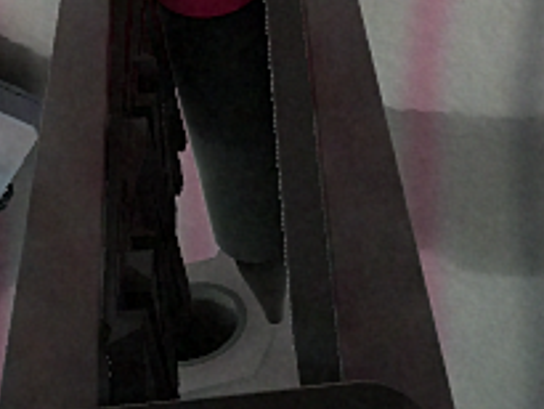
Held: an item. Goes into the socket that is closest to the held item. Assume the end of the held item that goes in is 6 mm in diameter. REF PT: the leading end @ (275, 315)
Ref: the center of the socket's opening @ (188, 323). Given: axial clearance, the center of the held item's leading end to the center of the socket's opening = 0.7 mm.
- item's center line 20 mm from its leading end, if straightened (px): (243, 162)

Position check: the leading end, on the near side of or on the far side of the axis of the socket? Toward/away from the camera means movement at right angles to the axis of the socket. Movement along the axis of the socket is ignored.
near side

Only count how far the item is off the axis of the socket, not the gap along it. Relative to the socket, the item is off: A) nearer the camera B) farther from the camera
A
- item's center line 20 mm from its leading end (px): (253, 200)
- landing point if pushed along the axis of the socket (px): (276, 320)
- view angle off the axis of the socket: 50°
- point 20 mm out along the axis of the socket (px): (154, 172)

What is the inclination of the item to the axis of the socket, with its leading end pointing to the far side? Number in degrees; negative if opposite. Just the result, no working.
16

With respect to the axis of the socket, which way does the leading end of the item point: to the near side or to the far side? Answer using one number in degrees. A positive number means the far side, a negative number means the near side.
16
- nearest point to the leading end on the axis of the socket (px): (187, 318)
